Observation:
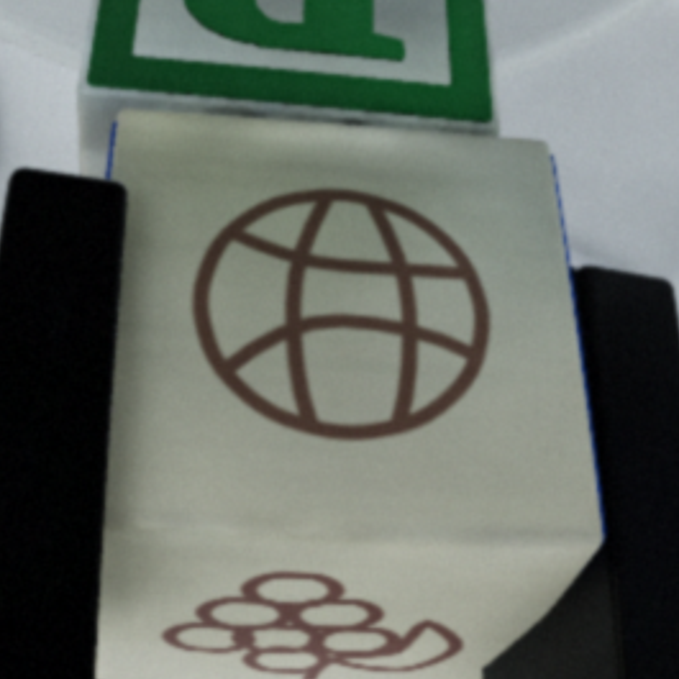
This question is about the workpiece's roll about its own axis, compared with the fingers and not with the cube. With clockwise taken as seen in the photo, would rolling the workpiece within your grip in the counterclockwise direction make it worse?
Yes

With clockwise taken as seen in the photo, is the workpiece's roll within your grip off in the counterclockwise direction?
Yes

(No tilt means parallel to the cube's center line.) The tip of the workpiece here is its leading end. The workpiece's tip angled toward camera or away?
away

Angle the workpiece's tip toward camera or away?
toward

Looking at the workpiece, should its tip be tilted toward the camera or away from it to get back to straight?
toward

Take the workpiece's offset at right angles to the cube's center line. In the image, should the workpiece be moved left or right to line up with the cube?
Left

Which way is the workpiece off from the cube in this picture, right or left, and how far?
Right, 3 mm

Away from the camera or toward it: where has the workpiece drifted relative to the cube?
Toward it
